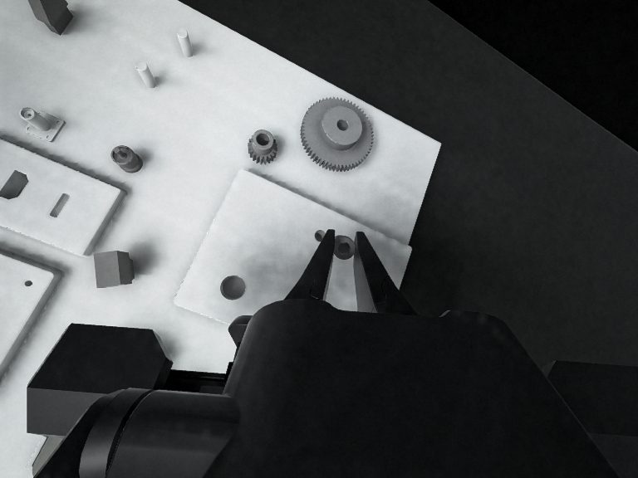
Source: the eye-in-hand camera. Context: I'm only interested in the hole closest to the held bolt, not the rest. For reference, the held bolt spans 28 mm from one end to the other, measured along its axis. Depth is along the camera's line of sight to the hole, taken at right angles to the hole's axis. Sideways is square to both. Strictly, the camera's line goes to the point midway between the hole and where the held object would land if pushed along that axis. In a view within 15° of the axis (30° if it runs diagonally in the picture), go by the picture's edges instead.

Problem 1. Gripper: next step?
Tilt the held bolt's back end 9° toward the top of the picture and 18° away from the viewer, pivoting on its leading end. Shift the held bolt 9.3 mm toward the top of the picture and 1.5 mm toward the viewer. Then guide it straight in.
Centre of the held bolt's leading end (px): (339, 240)
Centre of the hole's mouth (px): (320, 235)
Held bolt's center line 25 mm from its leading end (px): (343, 247)
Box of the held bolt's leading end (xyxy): [333, 234, 345, 246]
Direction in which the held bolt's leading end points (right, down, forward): [-0.02, -0.15, 0.99]
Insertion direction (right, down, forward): [-0.22, 0.13, 0.97]
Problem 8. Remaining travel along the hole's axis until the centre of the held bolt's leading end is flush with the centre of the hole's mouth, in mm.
Hard to tell at this size: roughly 18 to 40 mm. A closer look would settle it.
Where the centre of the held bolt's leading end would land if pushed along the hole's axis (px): (327, 245)
